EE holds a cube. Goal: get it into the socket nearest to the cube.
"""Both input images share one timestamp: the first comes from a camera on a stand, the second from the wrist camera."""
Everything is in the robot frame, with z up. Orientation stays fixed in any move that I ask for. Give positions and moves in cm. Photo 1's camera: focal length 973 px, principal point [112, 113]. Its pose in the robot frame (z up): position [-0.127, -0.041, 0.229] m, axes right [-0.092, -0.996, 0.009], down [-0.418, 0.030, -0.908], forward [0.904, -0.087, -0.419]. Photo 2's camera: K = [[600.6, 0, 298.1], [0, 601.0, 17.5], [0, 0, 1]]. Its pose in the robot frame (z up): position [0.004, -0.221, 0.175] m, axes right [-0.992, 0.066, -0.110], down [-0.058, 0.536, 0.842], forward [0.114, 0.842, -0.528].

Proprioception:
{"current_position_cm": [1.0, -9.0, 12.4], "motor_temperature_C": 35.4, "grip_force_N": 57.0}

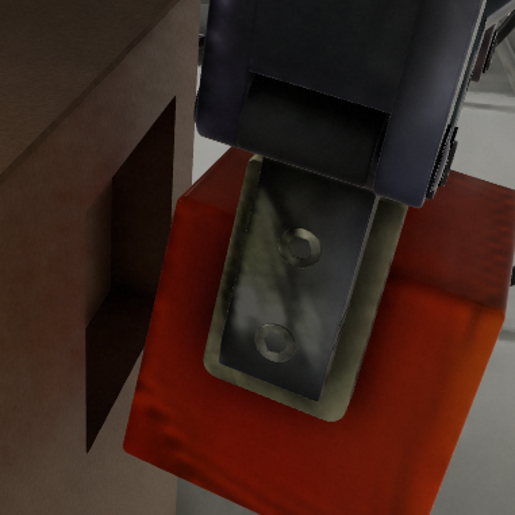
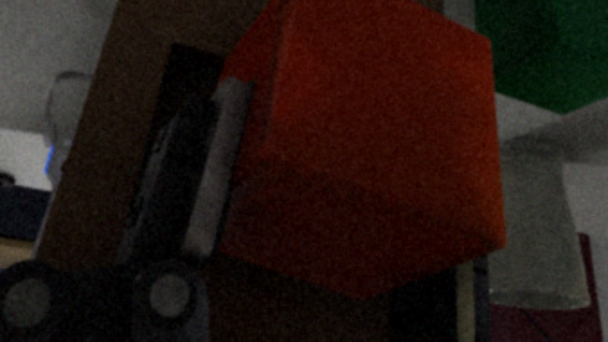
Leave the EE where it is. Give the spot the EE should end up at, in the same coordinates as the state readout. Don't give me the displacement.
[1.0, -9.0, 12.4]
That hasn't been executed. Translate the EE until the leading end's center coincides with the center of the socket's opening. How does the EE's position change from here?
[1.5, 1.0, -0.8]
